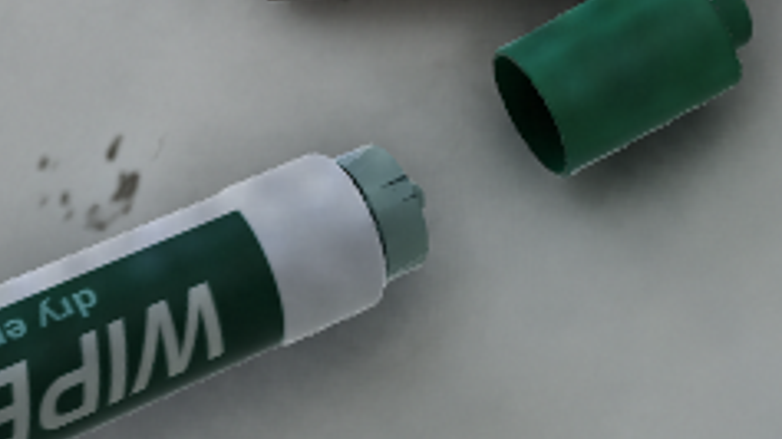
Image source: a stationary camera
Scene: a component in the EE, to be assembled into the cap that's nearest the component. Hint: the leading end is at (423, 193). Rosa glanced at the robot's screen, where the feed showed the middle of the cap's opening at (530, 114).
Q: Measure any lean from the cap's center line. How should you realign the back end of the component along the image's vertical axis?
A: Tilt it down

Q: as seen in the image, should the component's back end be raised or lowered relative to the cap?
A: it should be lowered.

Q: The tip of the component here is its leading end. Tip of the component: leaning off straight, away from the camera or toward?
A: Away

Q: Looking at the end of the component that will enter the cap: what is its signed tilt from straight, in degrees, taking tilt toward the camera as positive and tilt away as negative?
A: -10°

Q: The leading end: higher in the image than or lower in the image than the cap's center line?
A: lower

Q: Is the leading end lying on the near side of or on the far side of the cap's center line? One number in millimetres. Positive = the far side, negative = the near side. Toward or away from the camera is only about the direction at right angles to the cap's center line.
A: -4.2

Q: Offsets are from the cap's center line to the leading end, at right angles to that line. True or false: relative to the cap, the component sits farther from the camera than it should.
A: False
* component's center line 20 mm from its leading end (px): (259, 264)
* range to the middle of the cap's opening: 22.6 cm
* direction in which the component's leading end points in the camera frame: [0.84, -0.32, 0.43]
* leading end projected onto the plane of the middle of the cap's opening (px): (547, 123)
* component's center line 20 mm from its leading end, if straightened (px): (260, 283)
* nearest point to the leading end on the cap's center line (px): (407, 182)
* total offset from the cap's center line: 4.6 mm
